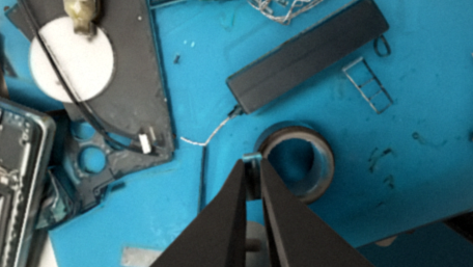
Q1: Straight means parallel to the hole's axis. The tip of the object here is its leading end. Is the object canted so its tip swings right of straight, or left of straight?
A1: Right
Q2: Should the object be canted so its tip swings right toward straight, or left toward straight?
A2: Left
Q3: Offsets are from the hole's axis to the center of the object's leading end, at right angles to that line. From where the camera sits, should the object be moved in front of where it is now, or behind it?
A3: in front
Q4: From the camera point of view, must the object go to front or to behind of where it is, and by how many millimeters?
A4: To front, 16.0 mm
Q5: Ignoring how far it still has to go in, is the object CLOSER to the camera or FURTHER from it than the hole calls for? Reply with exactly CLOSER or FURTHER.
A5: FURTHER
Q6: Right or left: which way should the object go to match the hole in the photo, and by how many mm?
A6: Left, 1.9 mm
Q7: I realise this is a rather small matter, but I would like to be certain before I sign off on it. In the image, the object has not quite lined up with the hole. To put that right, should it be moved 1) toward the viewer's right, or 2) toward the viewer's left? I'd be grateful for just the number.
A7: 2
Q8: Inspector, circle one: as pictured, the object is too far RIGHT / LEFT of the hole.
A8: Right
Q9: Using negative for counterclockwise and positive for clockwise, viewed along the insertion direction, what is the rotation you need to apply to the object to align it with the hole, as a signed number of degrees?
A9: +7°
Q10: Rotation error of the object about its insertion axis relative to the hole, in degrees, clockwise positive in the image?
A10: -7
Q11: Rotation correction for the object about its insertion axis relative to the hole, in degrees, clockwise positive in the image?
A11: +7
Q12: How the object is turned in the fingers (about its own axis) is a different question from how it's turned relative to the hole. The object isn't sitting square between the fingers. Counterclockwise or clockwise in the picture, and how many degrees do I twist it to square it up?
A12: Clockwise, 7°
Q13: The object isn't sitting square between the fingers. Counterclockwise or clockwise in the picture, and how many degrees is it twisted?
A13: Counterclockwise, 7°
